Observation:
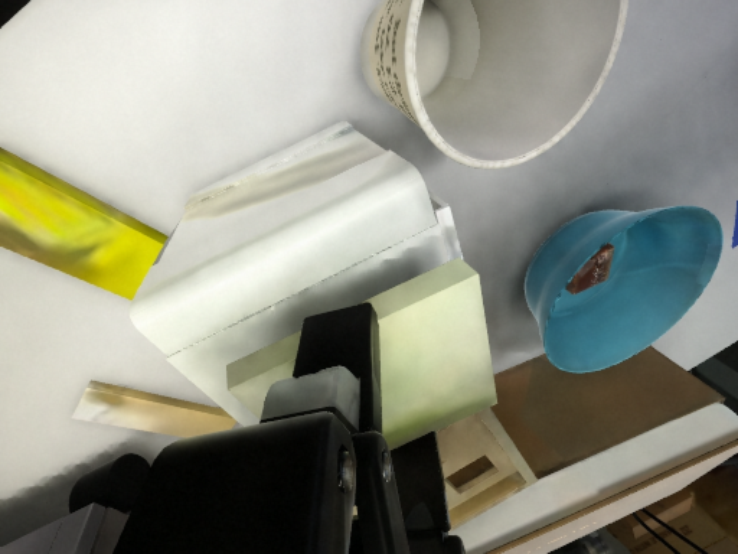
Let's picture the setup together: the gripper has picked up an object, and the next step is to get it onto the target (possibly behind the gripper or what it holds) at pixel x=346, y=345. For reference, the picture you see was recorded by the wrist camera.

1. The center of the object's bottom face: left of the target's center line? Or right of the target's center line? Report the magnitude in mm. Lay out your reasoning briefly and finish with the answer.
Leading end at x=377, y=376, target at x=346, y=345
Gap along the axis ≈ 22.9 mm
Pushed straight on, it lands at x=362, y=336
Its miss has a component of 18.4 px right
Scale that way ≈ 2.35 px/mm
Offset = 18.4 / 2.35 = 7.8 mm
=> right, 7.8 mm

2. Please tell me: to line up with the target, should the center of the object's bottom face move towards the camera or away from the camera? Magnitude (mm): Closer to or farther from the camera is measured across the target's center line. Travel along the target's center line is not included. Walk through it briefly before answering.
Leading end at x=377, y=376, target at x=346, y=345
Gap along the axis ≈ 22.9 mm
Pushed straight on, it lands at x=362, y=336
Its miss has a component of 2.5 px towards the camera
Scale that way ≈ 1.72 px/mm
Offset = 2.5 / 1.72 = 1.5 mm
=> away, 1.5 mm

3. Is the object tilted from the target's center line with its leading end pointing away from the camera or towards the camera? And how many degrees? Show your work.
Leading end at x=377, y=376
10 mm back along its center line: x=385, y=399
If it were straight, that would be at x=385, y=397
The difference has a component of 1.5 px away from the camera
At about 1.81 px/mm, that's 1.5 / 1.81 = 0.8 mm
Its tail end leans asin(0.8 / 10) = 5° that way, so its leading end points towards the camera
=> towards, 5 degrees

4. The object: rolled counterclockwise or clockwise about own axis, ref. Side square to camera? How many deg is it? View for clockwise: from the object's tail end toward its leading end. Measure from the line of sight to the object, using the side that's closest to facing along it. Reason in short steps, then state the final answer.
Across its leading end, its midline runs from x=279, y=421 to x=476, y=330
Square to the camera, that would run from x=272, y=414 to x=477, y=340
So it's rolled about 8° counterclockwise
=> counterclockwise, 8 degrees

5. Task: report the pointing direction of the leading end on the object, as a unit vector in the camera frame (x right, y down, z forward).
[-0.25, -0.58, 0.78]

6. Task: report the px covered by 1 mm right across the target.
2.4

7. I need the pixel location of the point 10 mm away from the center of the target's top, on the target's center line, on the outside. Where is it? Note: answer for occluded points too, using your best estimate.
x=351, y=361

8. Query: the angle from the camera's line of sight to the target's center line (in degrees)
44 degrees

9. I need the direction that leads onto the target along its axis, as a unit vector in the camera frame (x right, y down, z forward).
[-0.26, -0.51, 0.82]

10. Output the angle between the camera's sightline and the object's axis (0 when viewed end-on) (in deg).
55 degrees

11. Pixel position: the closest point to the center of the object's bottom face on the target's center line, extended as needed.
x=358, y=386
